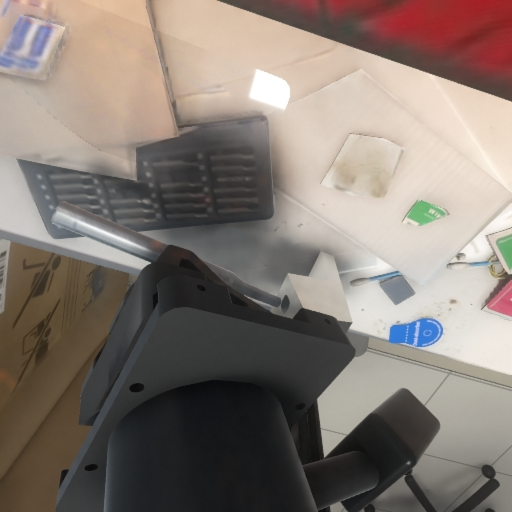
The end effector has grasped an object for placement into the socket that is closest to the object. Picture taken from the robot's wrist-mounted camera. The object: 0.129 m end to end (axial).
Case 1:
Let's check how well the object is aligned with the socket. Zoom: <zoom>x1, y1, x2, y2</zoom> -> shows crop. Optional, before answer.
<zoom>230, 260, 330, 360</zoom>
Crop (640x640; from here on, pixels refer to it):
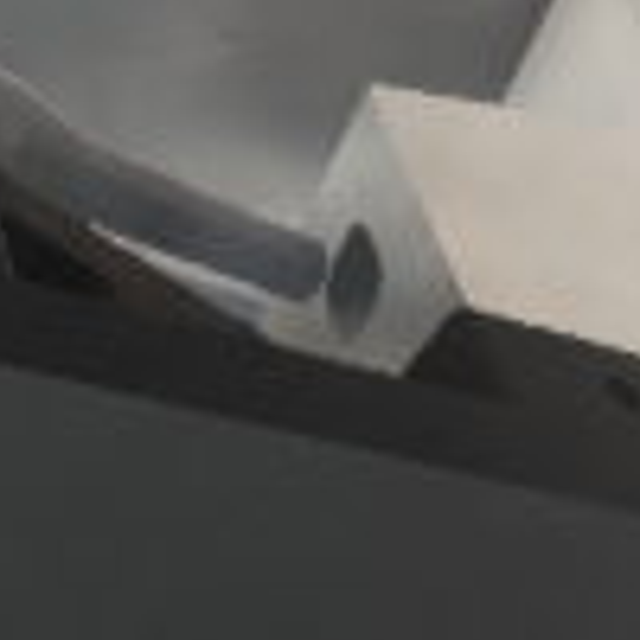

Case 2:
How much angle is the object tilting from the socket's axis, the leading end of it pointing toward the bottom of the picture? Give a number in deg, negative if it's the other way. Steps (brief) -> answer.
Leading end at [318, 276]
30 mm back along its center line: [30, 158]
If it were straight, that would be at [12, 231]
The difference has a component of 75.7 px toward the top of the picture
At about 11.36 px/mm, that's 75.7 / 11.36 = 6.7 mm
Its back end leans asin(6.7 / 30) = 13° that way, so its leading end points toward the bottom of the picture
Answer: 13
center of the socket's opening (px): [353, 283]
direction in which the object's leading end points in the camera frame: [0.87, 0.39, 0.31]
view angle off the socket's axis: 64°

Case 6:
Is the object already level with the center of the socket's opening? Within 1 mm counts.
no
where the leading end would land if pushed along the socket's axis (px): [361, 282]
